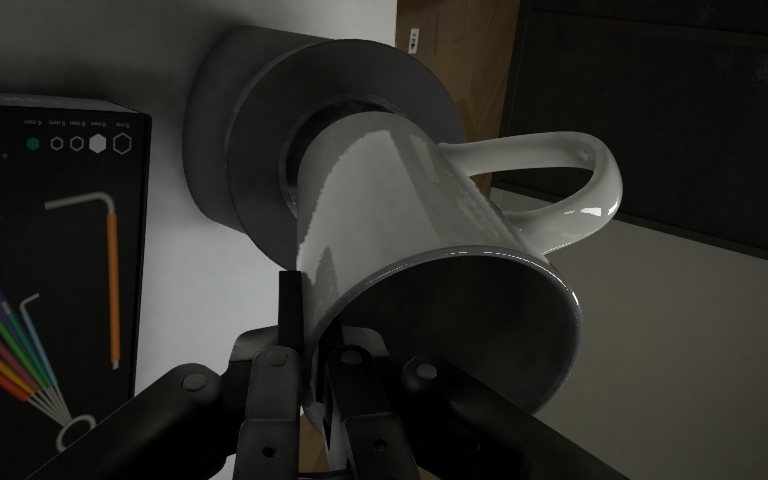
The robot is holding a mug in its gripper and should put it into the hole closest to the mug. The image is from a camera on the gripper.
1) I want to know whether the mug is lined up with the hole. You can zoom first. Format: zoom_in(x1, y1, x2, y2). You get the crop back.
zoom_in(190, 20, 570, 400)
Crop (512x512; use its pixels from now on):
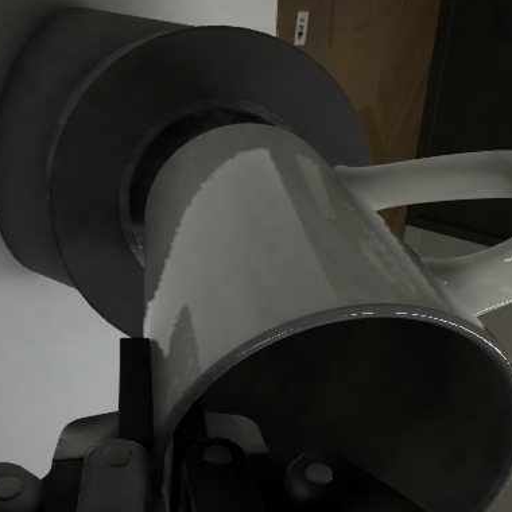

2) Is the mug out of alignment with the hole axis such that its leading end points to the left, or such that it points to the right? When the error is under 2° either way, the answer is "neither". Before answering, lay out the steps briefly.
Leading end at (242, 217)
50 mm back along its center line: (271, 288)
If it were straight, that would be at (288, 252)
The difference has a component of 15.6 px to the left
At about 3.18 px/mm, that's 15.6 / 3.18 = 4.9 mm
Its back end leans asin(4.9 / 50) = 6° that way, so its leading end points to the right
So: right

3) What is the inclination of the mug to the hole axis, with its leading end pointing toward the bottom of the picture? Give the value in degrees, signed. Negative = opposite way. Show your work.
Leading end at (242, 217)
50 mm back along its center line: (271, 288)
If it were straight, that would be at (288, 252)
The difference has a component of 35.7 px toward the bottom of the picture
At about 3.2 px/mm, that's 35.7 / 3.2 = 11.2 mm
Its back end leans asin(11.2 / 50) = 13° that way, so its leading end points toward the top of the picture
So: -13

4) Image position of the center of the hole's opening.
(221, 202)

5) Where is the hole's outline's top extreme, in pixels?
(220, 107)

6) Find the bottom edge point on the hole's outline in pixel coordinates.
(223, 290)

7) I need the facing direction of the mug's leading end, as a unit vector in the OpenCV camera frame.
[-0.19, -0.52, 0.83]

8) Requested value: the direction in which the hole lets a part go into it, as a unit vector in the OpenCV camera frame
[-0.30, -0.31, 0.90]

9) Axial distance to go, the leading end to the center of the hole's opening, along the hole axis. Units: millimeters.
28.0 mm

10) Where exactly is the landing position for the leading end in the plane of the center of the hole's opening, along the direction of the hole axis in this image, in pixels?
(223, 202)

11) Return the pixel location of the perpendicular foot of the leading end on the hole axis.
(241, 217)
